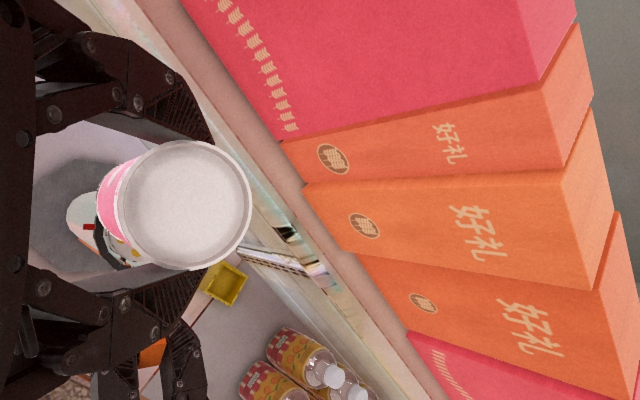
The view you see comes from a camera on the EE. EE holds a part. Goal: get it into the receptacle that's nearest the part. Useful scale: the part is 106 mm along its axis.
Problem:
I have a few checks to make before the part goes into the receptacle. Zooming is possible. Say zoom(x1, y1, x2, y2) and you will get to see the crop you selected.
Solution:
zoom(20, 50, 260, 290)
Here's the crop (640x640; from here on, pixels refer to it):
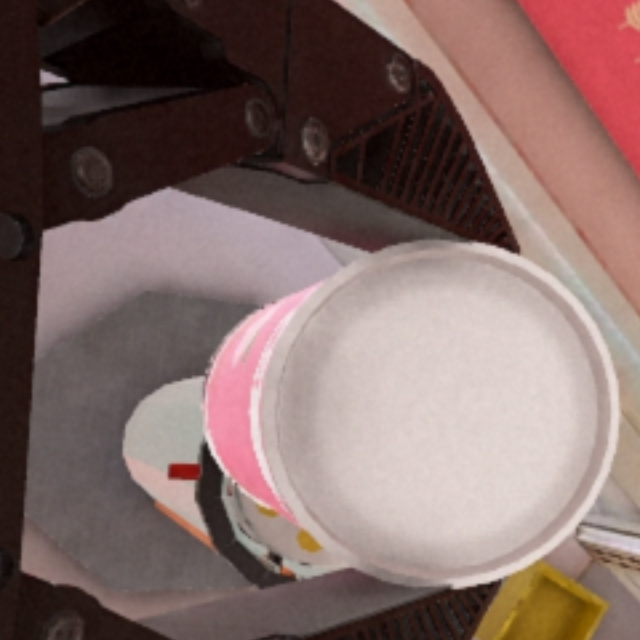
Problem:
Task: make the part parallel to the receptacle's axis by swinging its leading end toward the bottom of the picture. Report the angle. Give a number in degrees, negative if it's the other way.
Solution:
0
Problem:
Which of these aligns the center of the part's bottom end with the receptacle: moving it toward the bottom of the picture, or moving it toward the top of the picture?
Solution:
Down
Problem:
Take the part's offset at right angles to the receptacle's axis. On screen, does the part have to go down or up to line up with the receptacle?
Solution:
Down
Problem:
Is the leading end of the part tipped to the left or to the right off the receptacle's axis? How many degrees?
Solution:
3° right
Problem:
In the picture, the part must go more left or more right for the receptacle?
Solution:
More right
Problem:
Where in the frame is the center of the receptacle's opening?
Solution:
[345, 477]
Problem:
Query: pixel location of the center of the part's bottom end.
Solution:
[335, 405]
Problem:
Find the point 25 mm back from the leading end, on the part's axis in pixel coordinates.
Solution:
[357, 407]
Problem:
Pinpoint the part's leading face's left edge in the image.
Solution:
[200, 406]
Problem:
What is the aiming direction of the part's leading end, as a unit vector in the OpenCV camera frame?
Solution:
[-0.60, -0.01, 0.80]
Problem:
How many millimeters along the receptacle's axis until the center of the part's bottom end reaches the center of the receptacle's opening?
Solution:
Hard to tell when looking along the axis: roughly 23 to 58 mm. A look from the side would settle it.
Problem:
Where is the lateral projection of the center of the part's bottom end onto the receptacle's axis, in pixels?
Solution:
[390, 488]
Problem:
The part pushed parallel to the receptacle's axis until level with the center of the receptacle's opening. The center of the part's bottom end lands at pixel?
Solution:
[296, 404]
